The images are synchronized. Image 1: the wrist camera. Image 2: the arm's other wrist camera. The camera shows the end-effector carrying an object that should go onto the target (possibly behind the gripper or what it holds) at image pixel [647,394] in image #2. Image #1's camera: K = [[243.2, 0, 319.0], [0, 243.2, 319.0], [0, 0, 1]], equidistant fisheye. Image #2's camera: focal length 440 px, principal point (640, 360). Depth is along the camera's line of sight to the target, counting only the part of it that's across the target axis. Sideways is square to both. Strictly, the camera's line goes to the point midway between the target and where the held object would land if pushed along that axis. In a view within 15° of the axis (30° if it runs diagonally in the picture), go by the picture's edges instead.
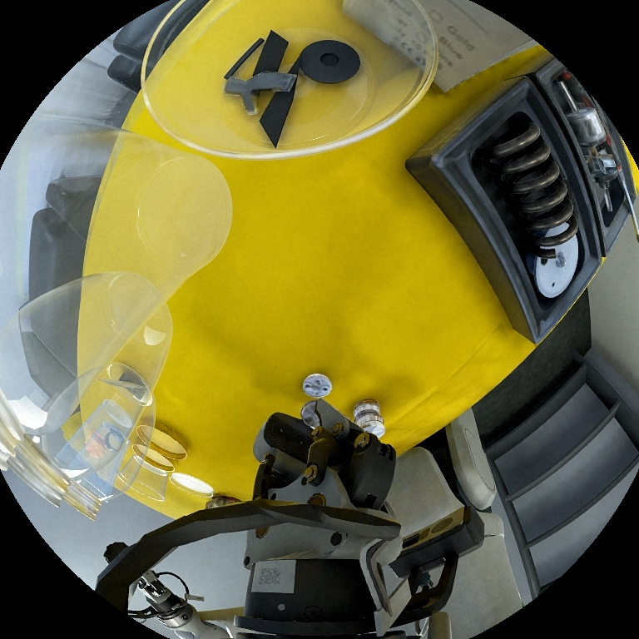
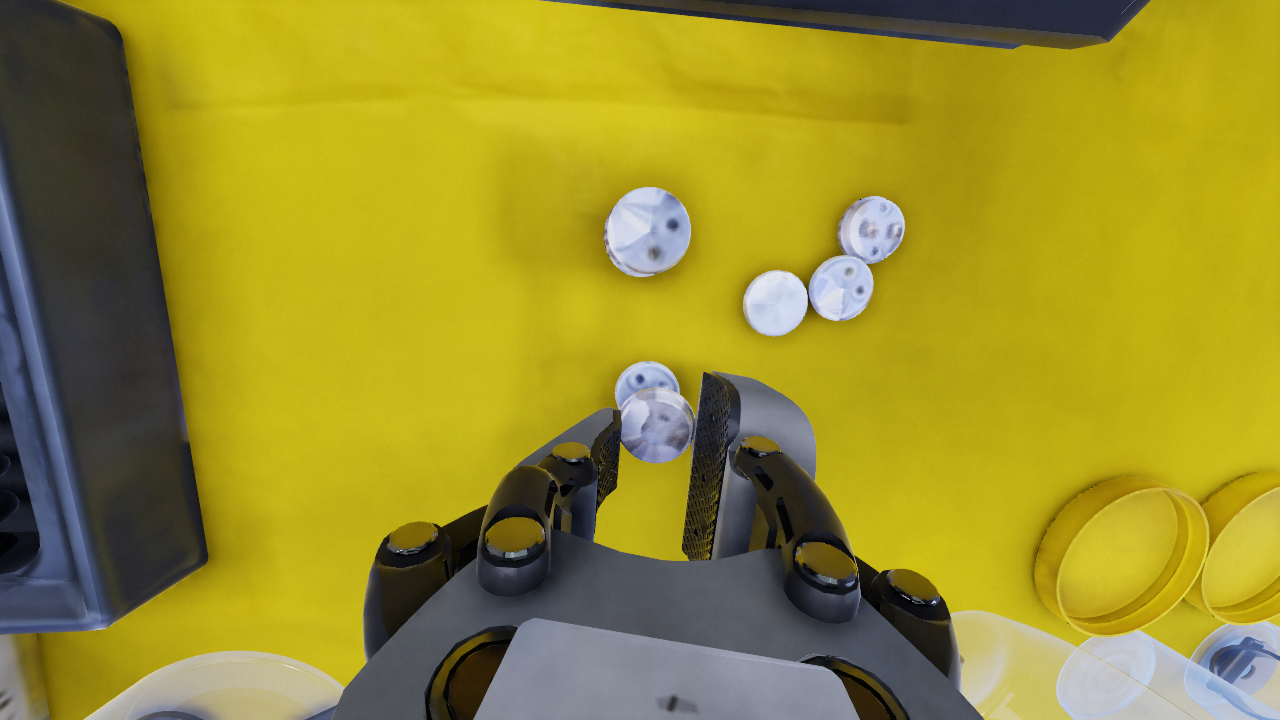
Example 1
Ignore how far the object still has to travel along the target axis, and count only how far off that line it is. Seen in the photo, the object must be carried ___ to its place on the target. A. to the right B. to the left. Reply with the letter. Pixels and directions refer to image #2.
A

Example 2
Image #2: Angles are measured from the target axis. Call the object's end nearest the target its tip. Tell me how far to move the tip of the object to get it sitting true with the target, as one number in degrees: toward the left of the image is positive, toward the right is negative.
10°
